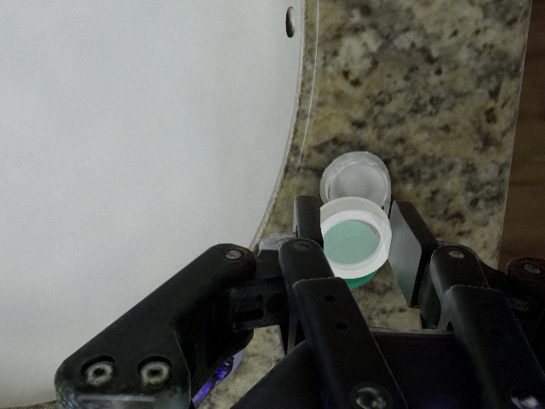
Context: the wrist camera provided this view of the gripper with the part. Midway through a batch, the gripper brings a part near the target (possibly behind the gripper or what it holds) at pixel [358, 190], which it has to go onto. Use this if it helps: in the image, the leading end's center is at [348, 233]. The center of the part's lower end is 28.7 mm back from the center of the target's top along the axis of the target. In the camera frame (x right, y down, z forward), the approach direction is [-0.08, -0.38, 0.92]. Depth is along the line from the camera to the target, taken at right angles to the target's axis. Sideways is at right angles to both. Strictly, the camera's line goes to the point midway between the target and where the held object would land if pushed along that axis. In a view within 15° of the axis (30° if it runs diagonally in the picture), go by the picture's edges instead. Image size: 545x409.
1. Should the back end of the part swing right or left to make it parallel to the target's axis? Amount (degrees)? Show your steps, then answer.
Leading end at [348, 233]
10 mm back along its center line: [351, 247]
If it were straight, that would be at [354, 245]
The difference has a component of 3.5 px left
At about 2.78 px/mm, that's 3.5 / 2.78 = 1.3 mm
Its back end leans asin(1.3 / 10) = 7° that way, so its leading end points right
=> Right, 7°
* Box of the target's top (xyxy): [327, 160, 388, 219]
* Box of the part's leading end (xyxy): [306, 196, 390, 267]
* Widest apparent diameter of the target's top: 63 px
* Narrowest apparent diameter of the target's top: 56 px
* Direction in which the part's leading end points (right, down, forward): [0.01, -0.46, 0.89]
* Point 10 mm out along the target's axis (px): [364, 199]
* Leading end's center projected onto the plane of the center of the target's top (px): [332, 204]
